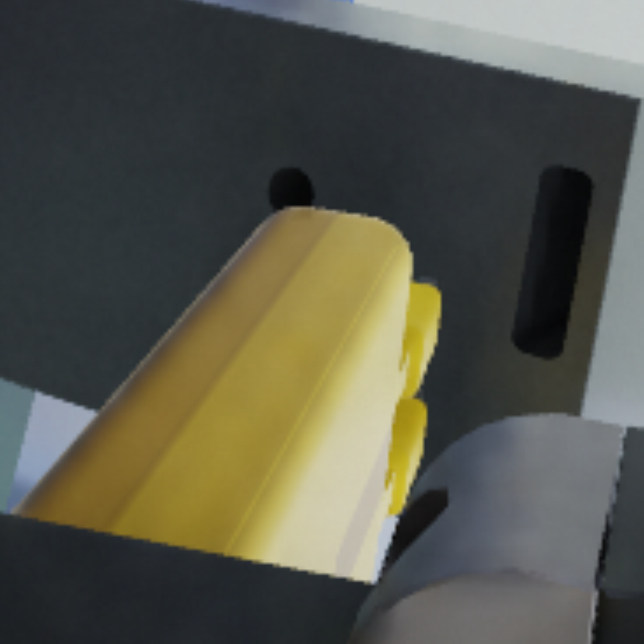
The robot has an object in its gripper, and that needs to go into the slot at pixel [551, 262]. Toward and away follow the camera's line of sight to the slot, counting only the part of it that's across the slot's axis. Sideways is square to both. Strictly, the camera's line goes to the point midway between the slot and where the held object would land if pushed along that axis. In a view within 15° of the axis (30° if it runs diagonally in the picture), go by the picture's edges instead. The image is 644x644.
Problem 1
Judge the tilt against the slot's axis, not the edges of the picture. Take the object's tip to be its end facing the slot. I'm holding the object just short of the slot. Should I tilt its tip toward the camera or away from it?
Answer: Toward the camera.
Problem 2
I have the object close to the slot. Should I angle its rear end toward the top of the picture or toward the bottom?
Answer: Top
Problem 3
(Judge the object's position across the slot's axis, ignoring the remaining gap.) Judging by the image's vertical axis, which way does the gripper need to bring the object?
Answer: Up
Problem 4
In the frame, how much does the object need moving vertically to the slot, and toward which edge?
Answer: 3.4 mm, toward the top edge
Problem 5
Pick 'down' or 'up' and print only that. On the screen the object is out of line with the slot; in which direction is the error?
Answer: down
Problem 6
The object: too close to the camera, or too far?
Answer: Too far
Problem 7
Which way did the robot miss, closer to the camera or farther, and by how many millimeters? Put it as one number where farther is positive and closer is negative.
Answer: +19.1 mm
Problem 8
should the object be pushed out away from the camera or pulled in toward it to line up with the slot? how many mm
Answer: pulled in toward the camera, 19.1 mm
